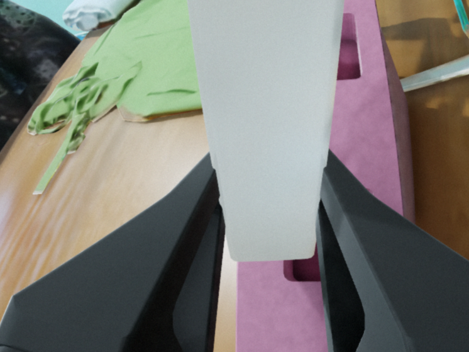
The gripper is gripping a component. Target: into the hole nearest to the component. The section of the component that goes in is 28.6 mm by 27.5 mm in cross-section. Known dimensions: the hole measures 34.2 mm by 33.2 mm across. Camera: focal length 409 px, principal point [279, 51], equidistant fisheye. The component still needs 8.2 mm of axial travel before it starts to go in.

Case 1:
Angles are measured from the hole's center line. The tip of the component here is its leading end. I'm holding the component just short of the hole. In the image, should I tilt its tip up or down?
Up

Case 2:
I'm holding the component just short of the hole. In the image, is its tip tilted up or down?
Down

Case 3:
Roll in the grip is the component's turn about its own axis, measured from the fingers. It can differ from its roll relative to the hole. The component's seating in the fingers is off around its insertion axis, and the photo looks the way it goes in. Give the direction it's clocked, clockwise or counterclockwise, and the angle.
counterclockwise, 4°

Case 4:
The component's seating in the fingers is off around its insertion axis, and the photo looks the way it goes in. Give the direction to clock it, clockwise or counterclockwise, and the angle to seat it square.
clockwise, 4°

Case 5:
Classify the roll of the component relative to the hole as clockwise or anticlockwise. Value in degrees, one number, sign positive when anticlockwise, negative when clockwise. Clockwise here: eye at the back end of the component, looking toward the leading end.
7

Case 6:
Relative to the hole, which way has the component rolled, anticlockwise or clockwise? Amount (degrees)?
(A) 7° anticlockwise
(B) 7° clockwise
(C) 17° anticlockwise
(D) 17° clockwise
A

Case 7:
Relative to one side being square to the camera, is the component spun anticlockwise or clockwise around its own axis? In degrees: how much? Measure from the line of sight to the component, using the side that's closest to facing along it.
2° anticlockwise

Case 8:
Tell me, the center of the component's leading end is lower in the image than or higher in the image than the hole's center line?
Higher

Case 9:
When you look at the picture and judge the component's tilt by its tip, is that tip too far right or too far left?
The tip is too far left.

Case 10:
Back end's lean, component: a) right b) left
a
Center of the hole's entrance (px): [329, 235]
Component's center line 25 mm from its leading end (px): [268, 182]
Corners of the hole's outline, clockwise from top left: [283, 191], [373, 185], [379, 279], [283, 283]
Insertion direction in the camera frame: [0.18, 0.52, 0.83]
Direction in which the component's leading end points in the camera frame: [0.00, 0.83, 0.56]
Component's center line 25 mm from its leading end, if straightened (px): [251, 214]
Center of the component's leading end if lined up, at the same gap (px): [328, 232]
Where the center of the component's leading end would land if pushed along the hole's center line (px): [274, 229]
